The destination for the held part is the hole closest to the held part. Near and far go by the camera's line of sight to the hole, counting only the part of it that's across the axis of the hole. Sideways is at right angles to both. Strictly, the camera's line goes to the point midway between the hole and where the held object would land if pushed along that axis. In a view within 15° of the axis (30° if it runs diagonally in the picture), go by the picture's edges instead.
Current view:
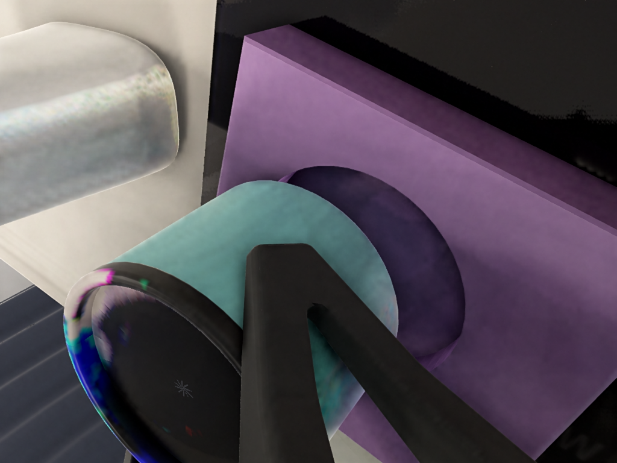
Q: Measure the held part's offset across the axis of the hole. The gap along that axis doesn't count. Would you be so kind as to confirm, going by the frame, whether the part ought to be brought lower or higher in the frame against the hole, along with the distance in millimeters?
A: Lower, 8.6 mm
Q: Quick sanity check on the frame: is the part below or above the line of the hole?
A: Above
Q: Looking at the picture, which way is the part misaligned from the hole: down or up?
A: Up
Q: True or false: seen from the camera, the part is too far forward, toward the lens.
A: False
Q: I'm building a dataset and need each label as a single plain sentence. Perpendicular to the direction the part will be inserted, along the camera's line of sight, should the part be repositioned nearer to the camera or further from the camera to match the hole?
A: It should be repositioned nearer to the camera.
